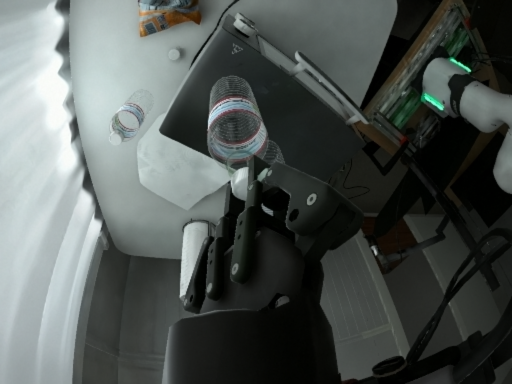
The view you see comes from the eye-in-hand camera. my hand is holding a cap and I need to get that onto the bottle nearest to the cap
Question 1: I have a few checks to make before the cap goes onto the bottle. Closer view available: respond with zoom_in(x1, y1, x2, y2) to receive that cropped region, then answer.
zoom_in(200, 110, 300, 210)
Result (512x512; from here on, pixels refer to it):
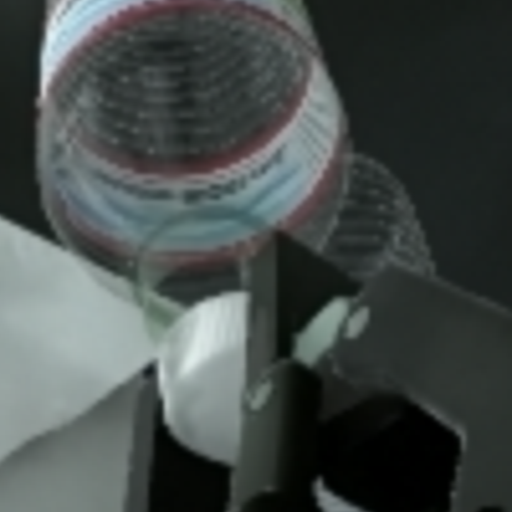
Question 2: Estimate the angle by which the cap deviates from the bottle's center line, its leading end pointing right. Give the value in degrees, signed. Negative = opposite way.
-1
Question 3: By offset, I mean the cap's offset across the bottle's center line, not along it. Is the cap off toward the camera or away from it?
toward
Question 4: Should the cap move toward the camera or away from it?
away
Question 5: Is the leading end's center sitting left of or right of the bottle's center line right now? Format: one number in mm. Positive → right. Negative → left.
4
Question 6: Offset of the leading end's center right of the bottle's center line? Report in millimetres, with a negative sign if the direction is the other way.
4
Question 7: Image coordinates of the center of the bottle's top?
(209, 275)
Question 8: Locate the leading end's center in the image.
(243, 358)
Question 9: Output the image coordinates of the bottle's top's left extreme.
(130, 287)
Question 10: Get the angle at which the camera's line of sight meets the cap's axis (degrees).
43
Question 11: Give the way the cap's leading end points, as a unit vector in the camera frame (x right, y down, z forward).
[-0.16, -0.70, 0.69]
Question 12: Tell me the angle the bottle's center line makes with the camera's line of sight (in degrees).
37
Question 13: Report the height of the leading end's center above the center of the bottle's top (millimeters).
25
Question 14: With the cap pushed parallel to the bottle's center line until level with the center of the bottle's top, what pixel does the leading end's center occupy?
(228, 263)
